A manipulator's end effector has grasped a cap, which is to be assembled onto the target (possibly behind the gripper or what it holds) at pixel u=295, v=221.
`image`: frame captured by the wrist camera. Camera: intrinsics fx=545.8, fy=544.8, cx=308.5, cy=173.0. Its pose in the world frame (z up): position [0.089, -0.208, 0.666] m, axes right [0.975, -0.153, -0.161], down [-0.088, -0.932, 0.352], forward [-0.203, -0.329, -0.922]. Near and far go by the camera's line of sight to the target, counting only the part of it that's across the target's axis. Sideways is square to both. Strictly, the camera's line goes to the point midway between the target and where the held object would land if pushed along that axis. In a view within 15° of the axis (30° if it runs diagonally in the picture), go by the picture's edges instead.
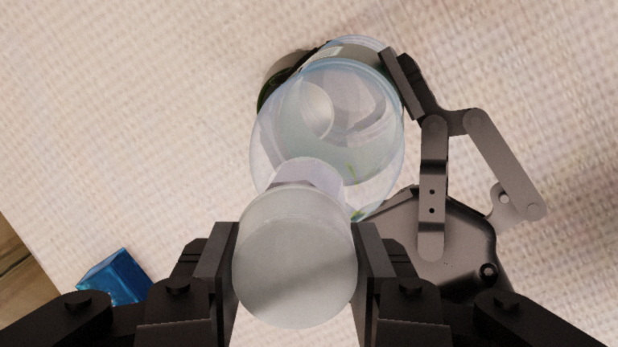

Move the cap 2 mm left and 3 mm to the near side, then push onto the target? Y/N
No. Swing the cap's tail end 8.6° left and 7.1° to the far side, pivoting on its leading end. Then make that move, and push it straight on.

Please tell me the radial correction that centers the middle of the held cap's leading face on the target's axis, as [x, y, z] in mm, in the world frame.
[-0.1, 3.6, 0.0]

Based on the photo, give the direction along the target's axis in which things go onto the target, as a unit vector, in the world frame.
[0.00, 0.00, -1.00]

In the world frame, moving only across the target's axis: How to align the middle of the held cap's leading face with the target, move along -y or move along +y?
+y

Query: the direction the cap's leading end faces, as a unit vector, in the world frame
[-0.19, -0.03, -0.98]
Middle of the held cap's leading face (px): (295, 240)
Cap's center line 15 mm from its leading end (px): (294, 263)
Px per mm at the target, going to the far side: 3.0
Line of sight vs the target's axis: 27.9°
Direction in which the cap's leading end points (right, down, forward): [-0.02, -0.30, 0.95]
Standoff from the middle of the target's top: 5 mm
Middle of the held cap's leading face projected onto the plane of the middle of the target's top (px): (298, 232)
